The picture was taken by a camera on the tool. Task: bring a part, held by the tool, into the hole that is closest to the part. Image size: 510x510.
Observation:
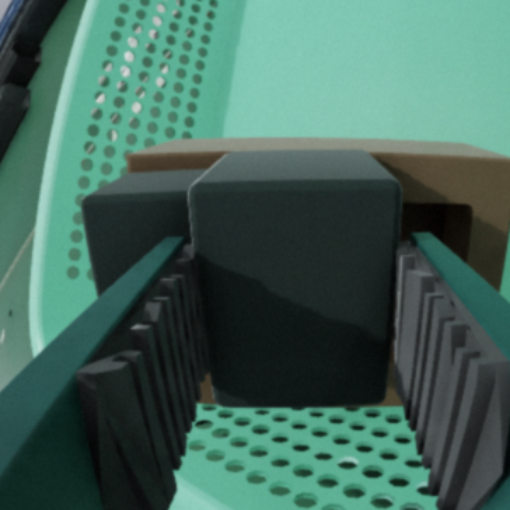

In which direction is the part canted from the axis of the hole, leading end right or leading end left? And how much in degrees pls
left, 1.3 degrees
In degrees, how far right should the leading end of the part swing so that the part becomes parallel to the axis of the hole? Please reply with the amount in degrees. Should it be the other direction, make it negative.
1.3
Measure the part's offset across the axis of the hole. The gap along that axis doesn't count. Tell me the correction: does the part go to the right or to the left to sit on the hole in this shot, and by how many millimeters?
To the right, 28.3 millimeters
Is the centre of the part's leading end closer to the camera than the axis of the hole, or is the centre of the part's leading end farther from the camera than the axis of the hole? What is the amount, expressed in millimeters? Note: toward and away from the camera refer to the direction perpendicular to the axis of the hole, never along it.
closer, 12.5 mm
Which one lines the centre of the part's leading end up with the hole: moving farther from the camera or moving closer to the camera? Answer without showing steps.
farther
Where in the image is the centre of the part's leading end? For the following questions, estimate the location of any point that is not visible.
(245,240)
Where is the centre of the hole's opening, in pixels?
(350,289)
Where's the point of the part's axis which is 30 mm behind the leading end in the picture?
(227,292)
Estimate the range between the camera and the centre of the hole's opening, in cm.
11.7 cm
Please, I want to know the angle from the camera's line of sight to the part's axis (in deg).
20.8 degrees
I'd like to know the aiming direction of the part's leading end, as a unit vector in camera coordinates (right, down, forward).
[-0.01, -0.33, 0.94]
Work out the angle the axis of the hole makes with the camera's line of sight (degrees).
25.0 degrees
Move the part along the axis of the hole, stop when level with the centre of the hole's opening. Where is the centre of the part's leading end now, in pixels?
(245,238)
